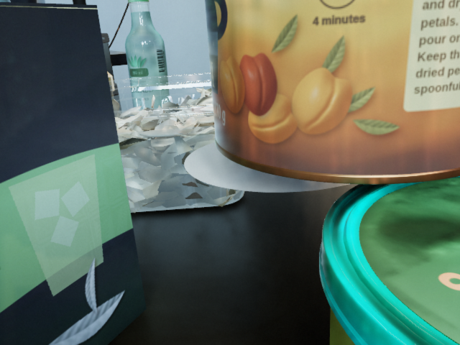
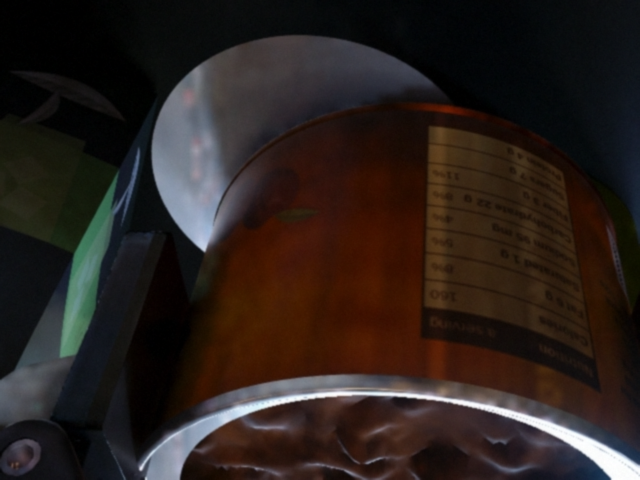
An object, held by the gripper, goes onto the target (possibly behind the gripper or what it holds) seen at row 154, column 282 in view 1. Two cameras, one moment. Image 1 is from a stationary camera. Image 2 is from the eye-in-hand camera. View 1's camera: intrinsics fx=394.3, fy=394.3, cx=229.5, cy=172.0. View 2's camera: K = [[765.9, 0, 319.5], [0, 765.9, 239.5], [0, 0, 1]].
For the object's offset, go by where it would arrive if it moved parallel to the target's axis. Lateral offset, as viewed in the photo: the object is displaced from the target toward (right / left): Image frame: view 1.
Right
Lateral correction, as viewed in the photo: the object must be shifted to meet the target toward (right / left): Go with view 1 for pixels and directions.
Left
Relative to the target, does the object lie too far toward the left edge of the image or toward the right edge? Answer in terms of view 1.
It lies too far toward the right edge.
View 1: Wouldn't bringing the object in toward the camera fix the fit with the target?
No
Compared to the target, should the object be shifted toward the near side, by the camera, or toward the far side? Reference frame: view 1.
Toward the far side, 11.5 mm.
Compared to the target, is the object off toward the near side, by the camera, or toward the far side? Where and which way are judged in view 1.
Toward the near side, 11.5 mm.
